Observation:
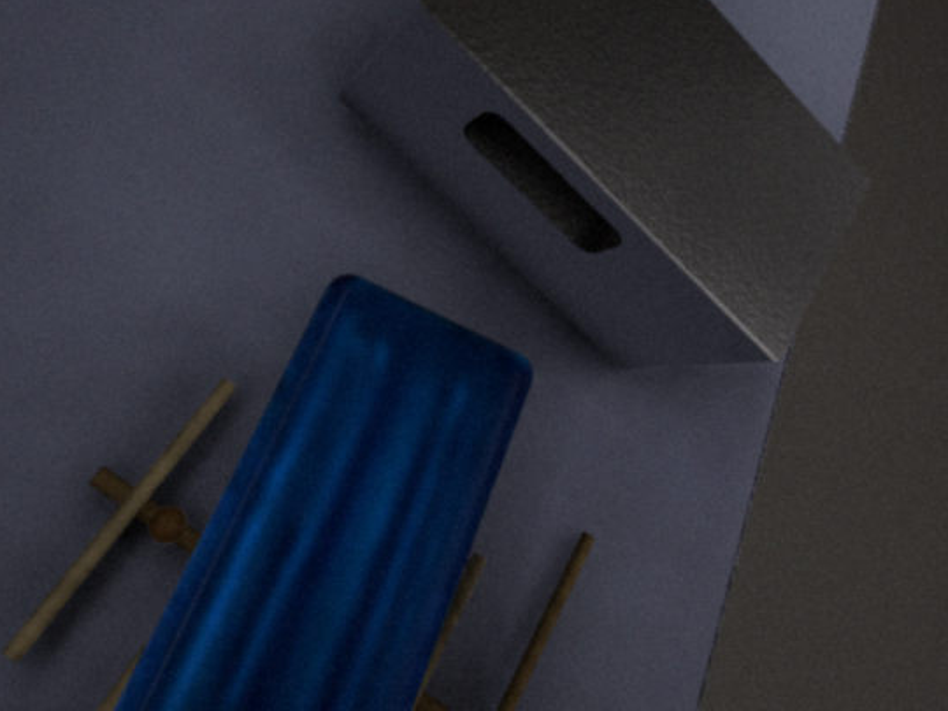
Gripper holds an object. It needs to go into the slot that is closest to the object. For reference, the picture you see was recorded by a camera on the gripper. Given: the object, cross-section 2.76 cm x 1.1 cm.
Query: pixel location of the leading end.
(434, 319)
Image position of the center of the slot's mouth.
(541, 185)
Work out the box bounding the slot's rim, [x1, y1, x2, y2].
[457, 106, 629, 256]
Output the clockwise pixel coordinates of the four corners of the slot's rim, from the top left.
(457, 130), (491, 106), (629, 243), (585, 256)
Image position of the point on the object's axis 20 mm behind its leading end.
(367, 474)
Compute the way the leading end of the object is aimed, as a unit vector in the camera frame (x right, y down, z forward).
[0.36, -0.84, 0.41]
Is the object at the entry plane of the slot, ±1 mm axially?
no
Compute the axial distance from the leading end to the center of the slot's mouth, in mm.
30
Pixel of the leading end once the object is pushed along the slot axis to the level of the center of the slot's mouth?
(557, 159)
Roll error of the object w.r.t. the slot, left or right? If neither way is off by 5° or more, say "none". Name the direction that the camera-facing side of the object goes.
left
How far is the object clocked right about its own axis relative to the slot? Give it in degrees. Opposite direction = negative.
-11
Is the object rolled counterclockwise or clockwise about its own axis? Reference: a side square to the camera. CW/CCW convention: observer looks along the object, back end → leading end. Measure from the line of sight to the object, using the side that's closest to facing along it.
clockwise
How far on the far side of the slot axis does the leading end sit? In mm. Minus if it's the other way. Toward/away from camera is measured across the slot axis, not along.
-9
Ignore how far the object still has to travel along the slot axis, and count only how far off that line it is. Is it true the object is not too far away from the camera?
Yes
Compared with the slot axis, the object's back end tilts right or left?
right
